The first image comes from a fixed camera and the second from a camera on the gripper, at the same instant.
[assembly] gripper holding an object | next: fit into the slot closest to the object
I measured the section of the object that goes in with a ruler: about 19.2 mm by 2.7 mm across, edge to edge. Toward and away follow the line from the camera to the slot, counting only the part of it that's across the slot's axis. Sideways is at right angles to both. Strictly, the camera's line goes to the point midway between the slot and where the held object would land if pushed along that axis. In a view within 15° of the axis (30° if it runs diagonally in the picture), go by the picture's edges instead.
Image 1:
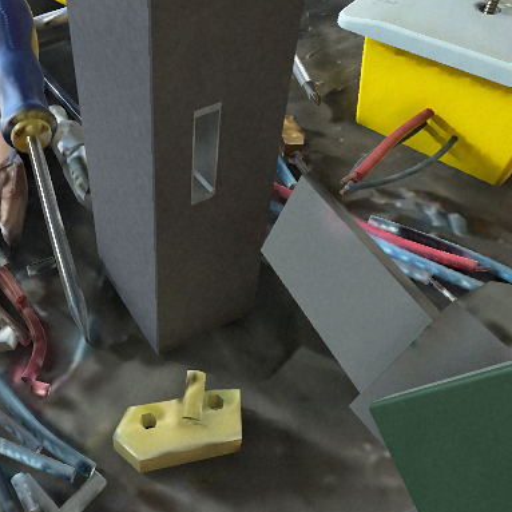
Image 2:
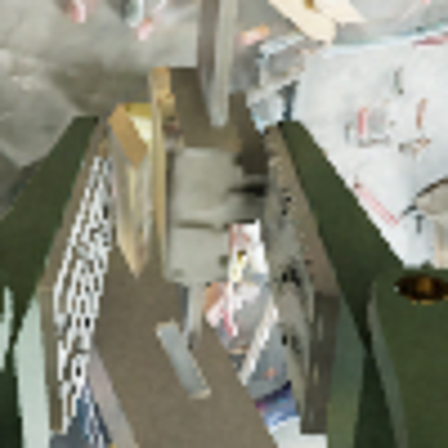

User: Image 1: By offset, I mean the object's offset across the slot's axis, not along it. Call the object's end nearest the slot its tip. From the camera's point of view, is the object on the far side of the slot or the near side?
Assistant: The near side
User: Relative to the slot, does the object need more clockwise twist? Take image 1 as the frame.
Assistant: No.
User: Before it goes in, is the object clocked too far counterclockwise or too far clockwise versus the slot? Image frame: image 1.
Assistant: clockwise
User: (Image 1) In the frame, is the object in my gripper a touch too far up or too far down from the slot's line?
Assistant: up
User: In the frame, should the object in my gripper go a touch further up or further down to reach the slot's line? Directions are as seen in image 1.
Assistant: down
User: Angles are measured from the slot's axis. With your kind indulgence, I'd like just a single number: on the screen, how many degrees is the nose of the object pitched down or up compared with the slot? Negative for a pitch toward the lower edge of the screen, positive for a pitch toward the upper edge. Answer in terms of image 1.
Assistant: +4.8°
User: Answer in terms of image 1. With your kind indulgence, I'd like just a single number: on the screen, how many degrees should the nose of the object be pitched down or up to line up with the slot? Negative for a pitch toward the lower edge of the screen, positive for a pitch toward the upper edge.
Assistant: -4.8°
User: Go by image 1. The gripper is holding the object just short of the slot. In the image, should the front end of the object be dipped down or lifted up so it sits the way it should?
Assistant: down
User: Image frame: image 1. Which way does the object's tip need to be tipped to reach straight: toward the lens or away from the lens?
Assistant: Away from the lens, by 3.2°.
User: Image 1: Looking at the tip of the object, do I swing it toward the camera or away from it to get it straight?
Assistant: Away
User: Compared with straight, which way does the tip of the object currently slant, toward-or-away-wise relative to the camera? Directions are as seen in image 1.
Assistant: Toward the camera
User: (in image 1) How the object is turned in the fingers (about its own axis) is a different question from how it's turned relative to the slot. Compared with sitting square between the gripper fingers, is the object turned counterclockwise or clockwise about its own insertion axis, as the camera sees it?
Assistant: Counterclockwise
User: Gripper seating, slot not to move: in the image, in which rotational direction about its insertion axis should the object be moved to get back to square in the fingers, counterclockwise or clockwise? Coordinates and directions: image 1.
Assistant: Clockwise
